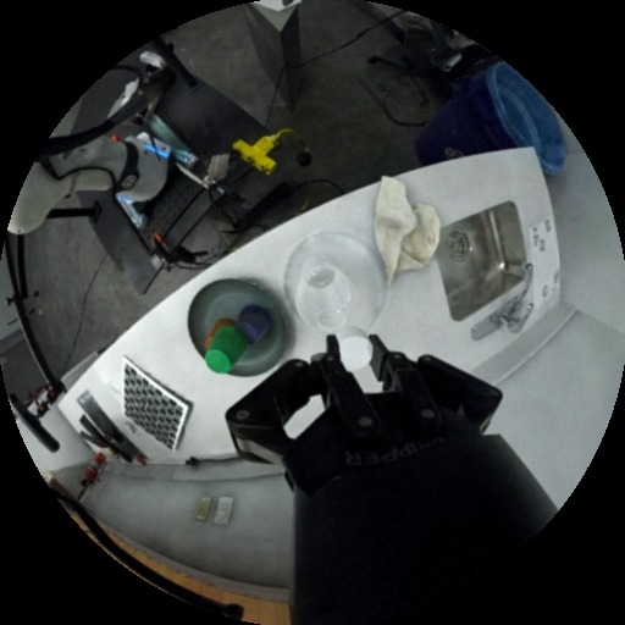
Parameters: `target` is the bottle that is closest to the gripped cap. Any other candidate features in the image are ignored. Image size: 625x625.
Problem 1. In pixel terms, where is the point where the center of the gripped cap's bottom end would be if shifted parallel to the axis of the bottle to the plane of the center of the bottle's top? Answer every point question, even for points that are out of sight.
(343, 324)
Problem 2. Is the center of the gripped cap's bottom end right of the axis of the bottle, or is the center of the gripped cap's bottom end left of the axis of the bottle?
Right
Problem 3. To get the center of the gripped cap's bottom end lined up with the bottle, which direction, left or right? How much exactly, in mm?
Left, 9.6 mm
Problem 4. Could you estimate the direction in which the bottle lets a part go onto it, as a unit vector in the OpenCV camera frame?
[-0.01, -0.33, 0.94]
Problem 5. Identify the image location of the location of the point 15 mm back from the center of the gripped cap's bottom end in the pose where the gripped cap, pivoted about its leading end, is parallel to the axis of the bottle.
(353, 352)
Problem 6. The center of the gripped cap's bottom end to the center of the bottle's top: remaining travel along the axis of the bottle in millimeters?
Hard to tell from this far: probably 22 to 44 mm. A closer look would help.
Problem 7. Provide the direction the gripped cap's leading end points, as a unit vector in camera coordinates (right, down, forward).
[-0.01, -0.35, 0.94]
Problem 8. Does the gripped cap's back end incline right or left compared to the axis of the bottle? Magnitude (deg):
Left, 1°
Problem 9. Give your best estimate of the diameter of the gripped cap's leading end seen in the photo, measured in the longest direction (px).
36 px
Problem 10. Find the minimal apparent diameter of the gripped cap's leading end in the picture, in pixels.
31 px
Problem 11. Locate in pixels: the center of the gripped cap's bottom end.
(350, 343)
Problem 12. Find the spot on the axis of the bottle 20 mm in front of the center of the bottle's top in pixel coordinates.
(332, 322)
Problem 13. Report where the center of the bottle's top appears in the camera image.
(330, 314)
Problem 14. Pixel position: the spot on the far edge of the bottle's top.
(335, 330)
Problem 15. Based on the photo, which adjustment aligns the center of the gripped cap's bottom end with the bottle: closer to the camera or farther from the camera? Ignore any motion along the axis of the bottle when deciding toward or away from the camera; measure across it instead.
Closer
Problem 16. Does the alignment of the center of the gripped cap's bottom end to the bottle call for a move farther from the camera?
No
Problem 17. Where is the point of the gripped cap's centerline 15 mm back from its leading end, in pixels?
(353, 352)
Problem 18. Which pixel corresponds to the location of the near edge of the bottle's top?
(324, 299)
